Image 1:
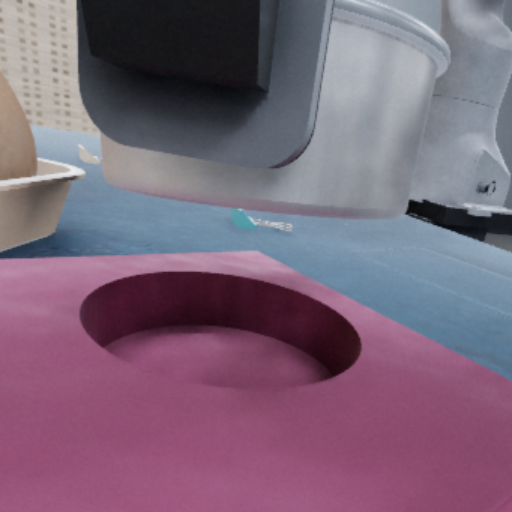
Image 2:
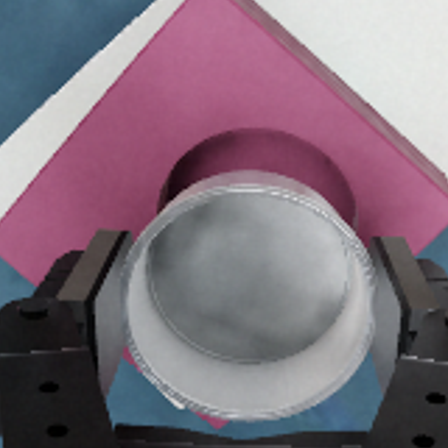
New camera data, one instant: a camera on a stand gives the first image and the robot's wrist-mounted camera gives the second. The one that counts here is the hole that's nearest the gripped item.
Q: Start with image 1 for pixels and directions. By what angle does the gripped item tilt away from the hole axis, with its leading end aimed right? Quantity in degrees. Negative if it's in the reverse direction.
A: +4
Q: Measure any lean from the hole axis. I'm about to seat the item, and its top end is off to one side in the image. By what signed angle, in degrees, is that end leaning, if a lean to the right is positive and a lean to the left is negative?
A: -4°
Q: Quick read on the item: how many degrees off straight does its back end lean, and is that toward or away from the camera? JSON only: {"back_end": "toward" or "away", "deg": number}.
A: {"back_end": "away", "deg": 5}
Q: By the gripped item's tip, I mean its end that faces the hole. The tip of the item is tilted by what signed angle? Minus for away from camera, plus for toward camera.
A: +5°
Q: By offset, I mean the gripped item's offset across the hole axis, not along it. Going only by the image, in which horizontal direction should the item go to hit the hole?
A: Leftward
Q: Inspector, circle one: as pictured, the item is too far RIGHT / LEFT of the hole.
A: Right
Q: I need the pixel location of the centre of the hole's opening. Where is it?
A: [229, 316]
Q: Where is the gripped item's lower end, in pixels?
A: [260, 198]
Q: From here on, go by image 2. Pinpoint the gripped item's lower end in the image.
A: [249, 272]
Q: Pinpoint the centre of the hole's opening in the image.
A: [256, 224]
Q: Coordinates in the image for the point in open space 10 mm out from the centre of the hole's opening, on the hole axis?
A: [253, 241]
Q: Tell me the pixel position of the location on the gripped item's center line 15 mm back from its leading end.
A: [248, 298]
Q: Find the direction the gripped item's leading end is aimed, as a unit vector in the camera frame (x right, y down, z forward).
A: [0.01, -0.14, 0.99]
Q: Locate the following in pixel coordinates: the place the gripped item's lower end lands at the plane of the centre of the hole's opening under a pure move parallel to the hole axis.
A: [256, 234]
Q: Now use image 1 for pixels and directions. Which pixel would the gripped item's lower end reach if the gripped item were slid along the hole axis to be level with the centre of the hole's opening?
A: [242, 319]
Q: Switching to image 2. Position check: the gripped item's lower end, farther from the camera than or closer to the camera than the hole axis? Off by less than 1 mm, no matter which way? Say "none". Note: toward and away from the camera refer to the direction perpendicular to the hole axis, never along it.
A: farther
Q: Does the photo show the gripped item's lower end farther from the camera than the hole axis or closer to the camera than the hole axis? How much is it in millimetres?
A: 2.5 mm farther
